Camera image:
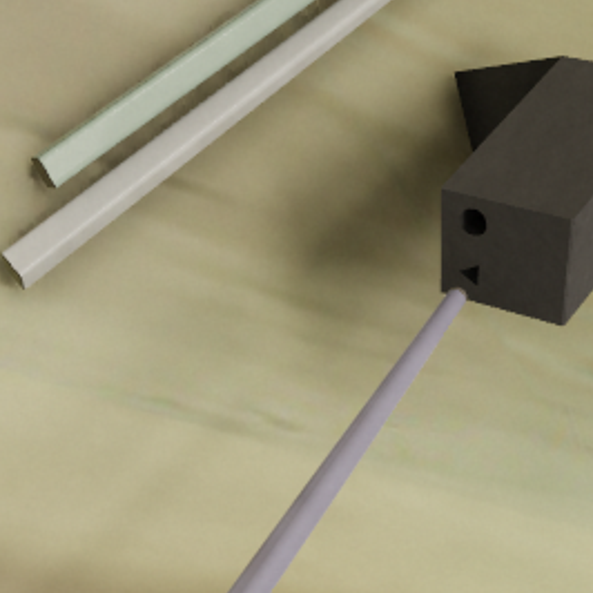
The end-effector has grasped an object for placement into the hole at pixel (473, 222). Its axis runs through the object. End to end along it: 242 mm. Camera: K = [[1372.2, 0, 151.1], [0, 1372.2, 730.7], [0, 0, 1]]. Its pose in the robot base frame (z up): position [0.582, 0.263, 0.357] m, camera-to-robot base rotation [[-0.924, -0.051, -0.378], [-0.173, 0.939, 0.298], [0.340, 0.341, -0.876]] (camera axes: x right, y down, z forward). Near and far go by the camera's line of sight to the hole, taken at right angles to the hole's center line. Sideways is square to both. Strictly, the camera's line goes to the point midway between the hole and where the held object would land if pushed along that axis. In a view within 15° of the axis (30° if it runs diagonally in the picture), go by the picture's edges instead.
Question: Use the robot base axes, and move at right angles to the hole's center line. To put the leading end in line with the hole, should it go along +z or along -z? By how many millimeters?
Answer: +z, 3 mm
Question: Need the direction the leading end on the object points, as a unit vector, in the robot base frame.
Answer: [-0.61, -0.62, -0.50]
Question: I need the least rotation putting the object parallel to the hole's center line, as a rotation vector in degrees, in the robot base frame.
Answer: [-4, 5, -1]
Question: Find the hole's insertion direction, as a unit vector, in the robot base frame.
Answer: [-0.66, -0.64, -0.40]
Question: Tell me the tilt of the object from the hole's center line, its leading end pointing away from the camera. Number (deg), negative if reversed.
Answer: 5
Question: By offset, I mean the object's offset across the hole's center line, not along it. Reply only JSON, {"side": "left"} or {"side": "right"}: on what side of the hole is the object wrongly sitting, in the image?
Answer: {"side": "right"}
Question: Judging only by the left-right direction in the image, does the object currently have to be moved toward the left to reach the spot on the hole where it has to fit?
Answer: Yes
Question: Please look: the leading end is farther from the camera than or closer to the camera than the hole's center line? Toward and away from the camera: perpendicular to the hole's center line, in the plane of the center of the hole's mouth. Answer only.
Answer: Farther
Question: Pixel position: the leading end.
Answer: (458, 294)
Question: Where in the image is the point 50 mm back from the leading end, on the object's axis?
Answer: (352, 445)
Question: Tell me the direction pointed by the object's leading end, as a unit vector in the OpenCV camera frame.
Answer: [0.50, -0.72, 0.48]
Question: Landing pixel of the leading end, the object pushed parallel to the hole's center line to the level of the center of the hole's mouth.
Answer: (479, 270)
